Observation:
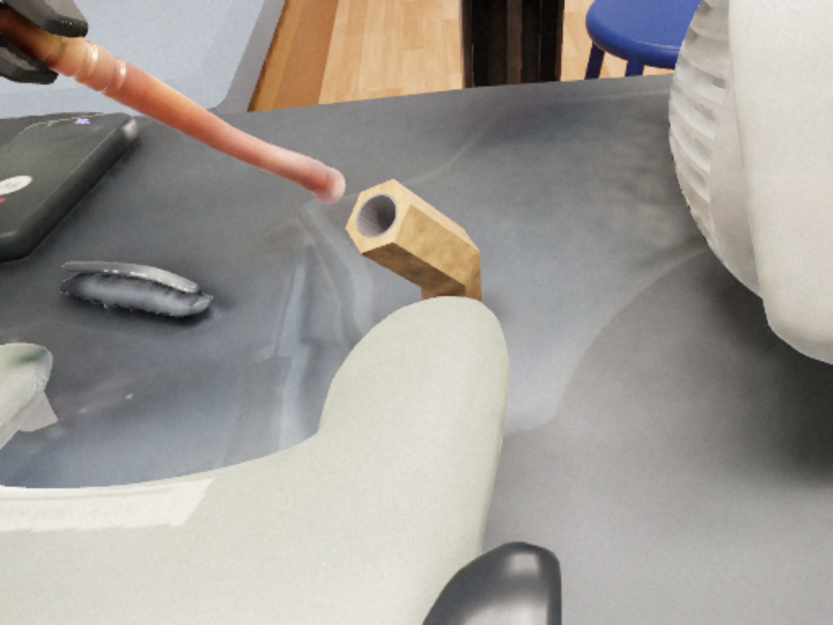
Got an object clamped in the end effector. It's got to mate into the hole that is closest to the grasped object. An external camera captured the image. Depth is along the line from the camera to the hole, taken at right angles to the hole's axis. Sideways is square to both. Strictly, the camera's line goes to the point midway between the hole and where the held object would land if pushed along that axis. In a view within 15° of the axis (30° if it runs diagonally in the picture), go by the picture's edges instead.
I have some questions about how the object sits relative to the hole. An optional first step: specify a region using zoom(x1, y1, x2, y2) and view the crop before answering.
zoom(190, 90, 420, 320)
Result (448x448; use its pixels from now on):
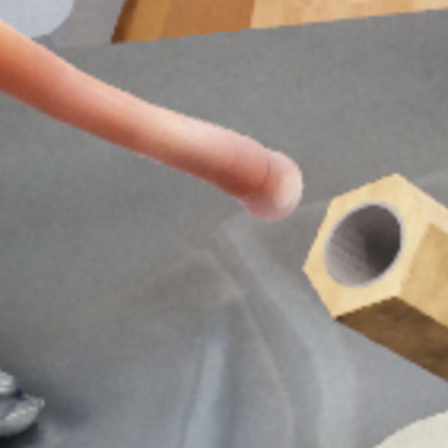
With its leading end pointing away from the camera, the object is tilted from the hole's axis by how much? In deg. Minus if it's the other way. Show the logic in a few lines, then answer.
Leading end at (278, 191)
30 mm back along its center line: (123, 114)
If it were straight, that would be at (123, 94)
The difference has a component of 8.7 px nearer to the camera
At about 4.47 px/mm, that's 8.7 / 4.47 = 1.9 mm
Its back end leans asin(1.9 / 30) = 4° that way, so its leading end points further from the camera
Final answer: 4
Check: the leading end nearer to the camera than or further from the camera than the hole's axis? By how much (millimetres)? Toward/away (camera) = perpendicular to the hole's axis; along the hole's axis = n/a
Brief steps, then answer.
Leading end at (278, 191), hole at (363, 245)
Gap along the axis ≈ 19.7 mm
Pushed straight in, it lands at (362, 244)
Its miss has a component of 1.3 px further from the camera
Scale that way ≈ 4.5 px/mm
Offset = 1.3 / 4.5 = 0.3 mm
Final answer: Further, 0.3 mm
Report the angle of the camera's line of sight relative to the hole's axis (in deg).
46 deg
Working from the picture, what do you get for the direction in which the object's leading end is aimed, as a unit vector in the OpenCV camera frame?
[0.57, 0.20, 0.80]
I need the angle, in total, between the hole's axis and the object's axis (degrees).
5 deg
